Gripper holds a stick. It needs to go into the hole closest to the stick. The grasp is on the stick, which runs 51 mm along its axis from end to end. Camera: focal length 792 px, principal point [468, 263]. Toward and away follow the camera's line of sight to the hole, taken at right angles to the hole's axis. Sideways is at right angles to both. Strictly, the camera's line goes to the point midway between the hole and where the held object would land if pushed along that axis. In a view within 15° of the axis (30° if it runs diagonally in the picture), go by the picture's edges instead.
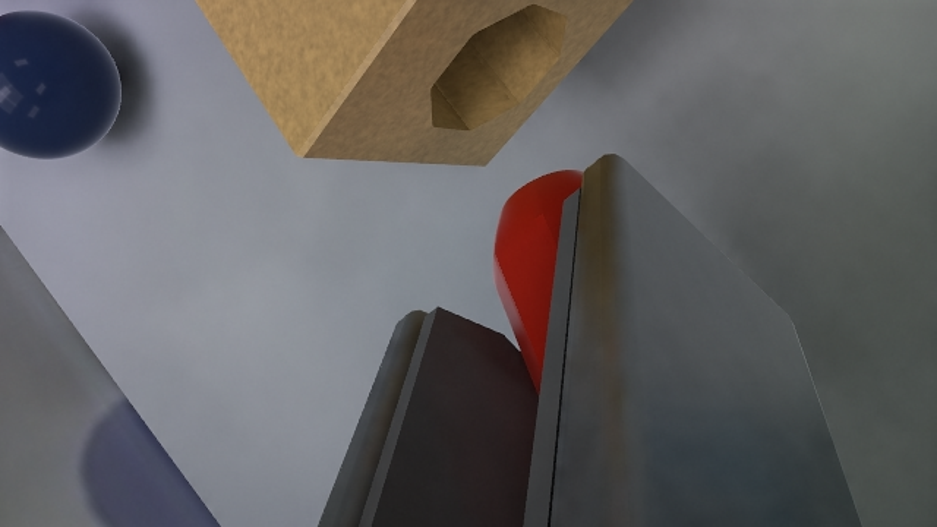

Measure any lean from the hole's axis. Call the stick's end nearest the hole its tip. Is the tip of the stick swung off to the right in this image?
Yes.

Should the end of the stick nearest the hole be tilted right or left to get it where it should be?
left

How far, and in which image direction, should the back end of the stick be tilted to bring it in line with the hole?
11° to the right

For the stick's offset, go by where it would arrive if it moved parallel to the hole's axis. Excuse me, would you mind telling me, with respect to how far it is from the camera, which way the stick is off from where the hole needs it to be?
Too far from the camera

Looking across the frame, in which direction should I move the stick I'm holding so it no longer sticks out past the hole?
To the right.

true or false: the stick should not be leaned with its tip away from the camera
true

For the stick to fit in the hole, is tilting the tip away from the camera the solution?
No
